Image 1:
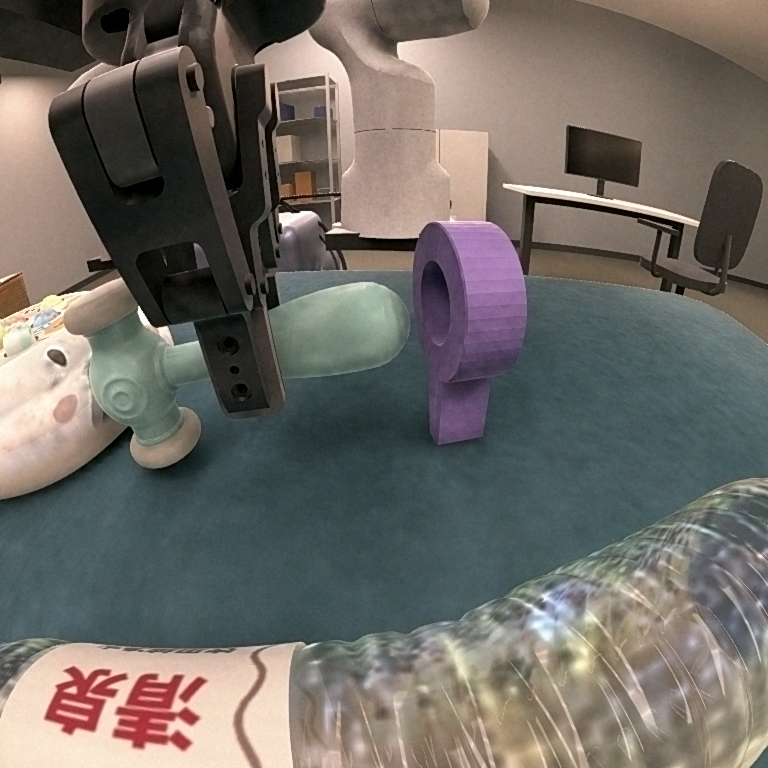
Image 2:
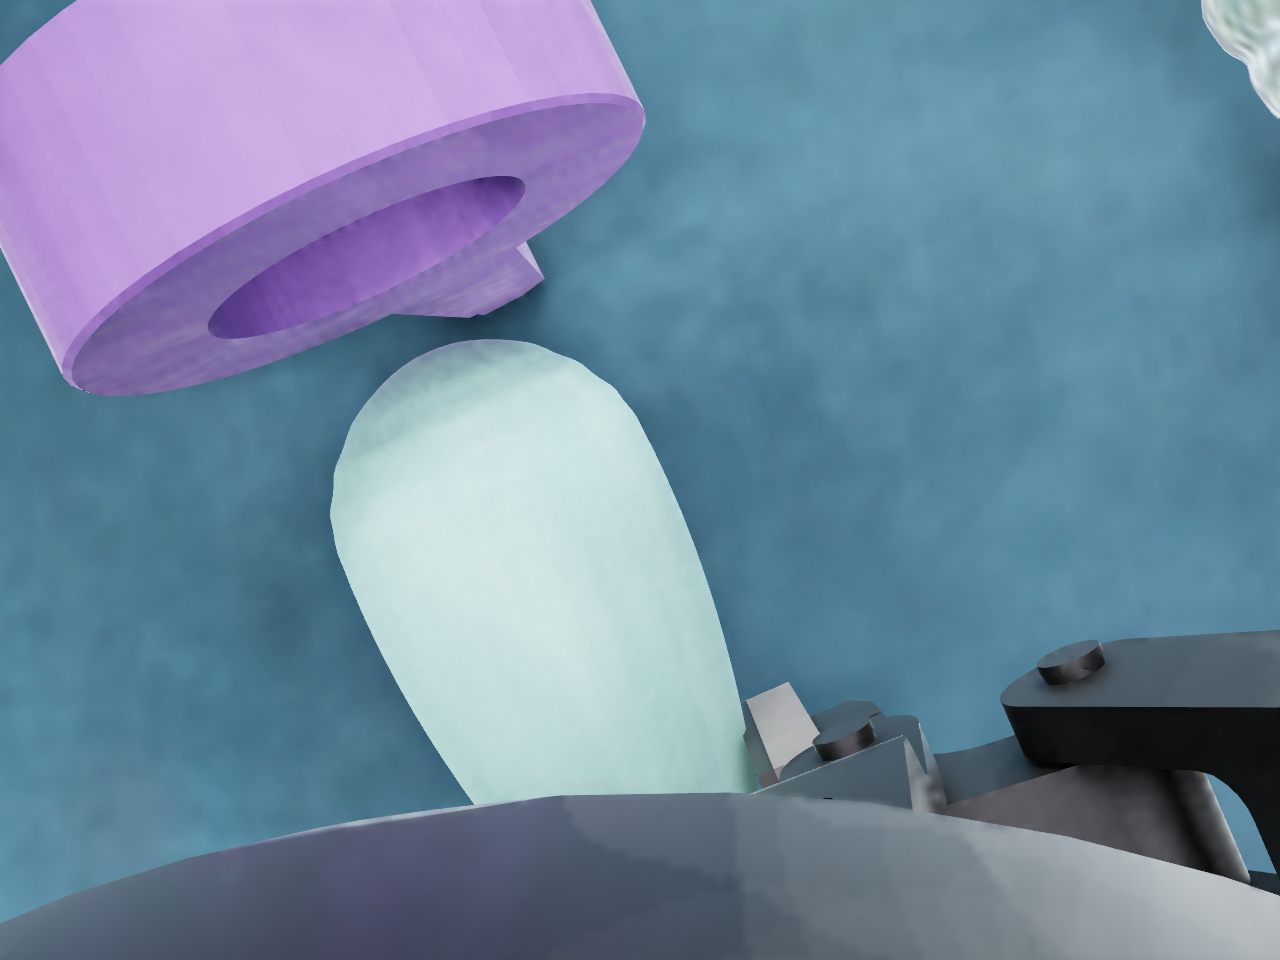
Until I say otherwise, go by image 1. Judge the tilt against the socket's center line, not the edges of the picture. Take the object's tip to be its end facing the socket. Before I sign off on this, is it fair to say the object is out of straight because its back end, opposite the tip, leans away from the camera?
Yes
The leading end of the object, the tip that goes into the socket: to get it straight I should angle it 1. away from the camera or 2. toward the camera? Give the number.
1
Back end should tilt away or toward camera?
toward
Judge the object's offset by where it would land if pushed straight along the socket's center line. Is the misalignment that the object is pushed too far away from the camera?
Yes
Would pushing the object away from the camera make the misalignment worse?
Yes
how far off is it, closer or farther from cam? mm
farther, 1 mm
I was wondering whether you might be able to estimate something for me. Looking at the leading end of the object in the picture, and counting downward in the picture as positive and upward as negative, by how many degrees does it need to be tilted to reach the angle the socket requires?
+5°
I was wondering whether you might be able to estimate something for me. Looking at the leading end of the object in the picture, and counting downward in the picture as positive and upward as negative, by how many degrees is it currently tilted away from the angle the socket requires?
-5°
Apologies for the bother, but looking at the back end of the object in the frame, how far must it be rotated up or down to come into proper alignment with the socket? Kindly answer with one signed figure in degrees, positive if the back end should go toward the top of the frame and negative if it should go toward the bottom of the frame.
+5°
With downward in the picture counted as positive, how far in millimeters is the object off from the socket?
+4 mm
